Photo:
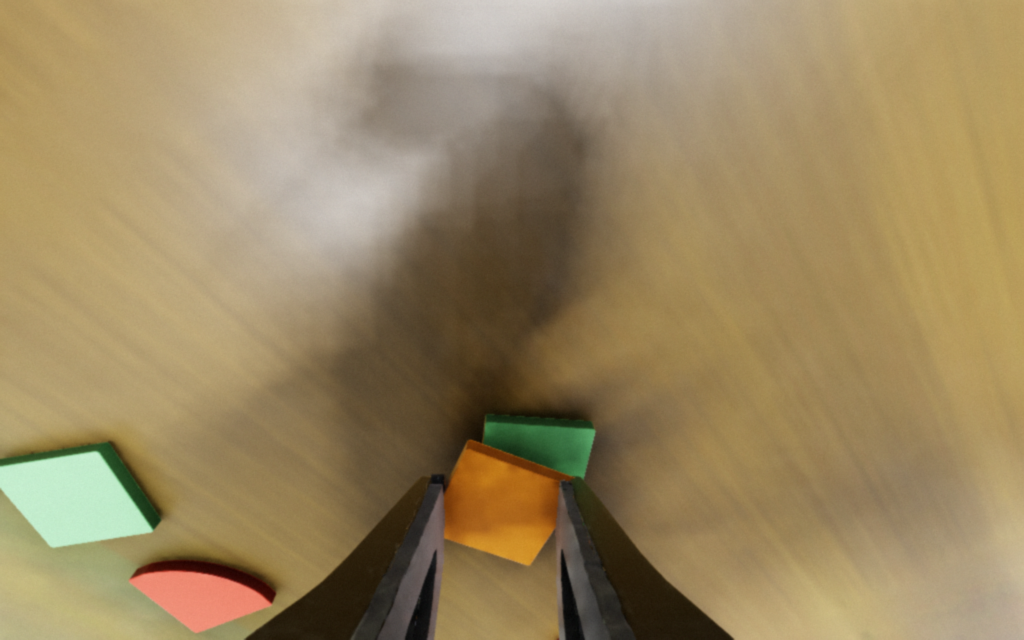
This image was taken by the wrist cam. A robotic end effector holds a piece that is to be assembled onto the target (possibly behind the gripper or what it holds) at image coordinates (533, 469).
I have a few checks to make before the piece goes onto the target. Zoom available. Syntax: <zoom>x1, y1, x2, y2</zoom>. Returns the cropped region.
<zoom>390, 350, 680, 640</zoom>
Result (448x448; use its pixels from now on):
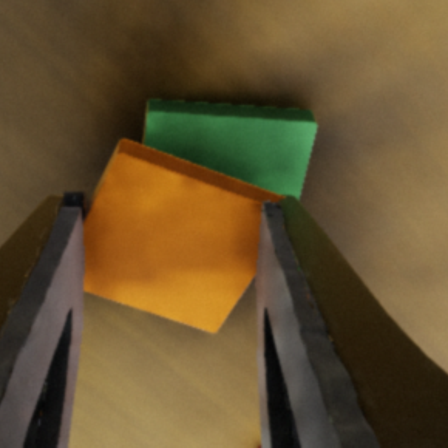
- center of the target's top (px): (221, 184)
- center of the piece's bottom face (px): (171, 231)
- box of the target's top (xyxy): [131, 111, 319, 248]
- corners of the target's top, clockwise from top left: (147, 111), (319, 123), (287, 248), (131, 241)
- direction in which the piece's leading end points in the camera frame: [0.02, -0.41, 0.91]
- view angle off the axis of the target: 44 degrees
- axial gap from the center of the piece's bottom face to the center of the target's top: 8.1 mm
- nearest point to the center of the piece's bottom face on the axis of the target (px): (227, 226)
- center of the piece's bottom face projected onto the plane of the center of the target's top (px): (169, 189)
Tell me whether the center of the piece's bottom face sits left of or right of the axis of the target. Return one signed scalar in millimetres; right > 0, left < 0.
-7.8
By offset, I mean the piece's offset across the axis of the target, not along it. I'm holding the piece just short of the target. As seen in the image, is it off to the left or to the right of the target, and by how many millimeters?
To the left, 7.8 mm
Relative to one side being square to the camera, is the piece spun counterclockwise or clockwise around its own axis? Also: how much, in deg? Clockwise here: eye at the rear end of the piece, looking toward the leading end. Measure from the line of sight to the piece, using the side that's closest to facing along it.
21 degrees clockwise
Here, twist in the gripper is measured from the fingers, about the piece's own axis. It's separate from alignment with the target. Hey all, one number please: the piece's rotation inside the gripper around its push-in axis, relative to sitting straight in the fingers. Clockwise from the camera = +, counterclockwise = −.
22°
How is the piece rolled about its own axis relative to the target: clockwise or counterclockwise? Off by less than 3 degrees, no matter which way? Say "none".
clockwise
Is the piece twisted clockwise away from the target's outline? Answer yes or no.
Yes
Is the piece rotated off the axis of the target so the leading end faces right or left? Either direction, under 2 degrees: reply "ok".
right
